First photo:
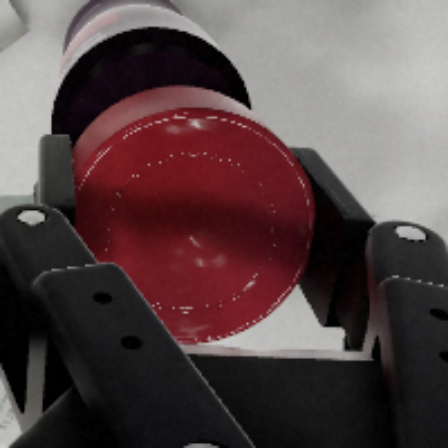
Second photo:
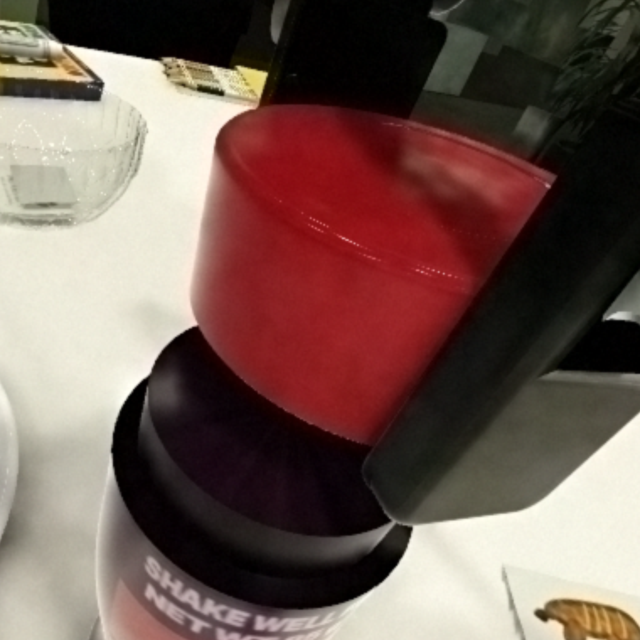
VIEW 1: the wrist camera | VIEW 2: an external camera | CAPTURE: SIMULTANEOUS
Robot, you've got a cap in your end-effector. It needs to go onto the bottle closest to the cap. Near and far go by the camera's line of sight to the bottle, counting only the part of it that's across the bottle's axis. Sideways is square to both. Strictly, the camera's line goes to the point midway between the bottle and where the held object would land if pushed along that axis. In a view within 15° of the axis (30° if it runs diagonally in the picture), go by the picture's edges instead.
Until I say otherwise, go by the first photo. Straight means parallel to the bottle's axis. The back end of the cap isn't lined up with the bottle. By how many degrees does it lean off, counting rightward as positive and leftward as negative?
+2°
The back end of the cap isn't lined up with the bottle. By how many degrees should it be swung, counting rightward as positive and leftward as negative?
-2°
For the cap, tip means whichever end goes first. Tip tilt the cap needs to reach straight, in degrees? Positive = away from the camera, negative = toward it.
-2°
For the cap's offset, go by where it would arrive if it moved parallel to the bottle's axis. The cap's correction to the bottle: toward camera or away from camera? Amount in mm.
Toward camera, 8.7 mm.
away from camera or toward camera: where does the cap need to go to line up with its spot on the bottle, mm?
toward camera, 8.7 mm
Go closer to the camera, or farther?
Closer.
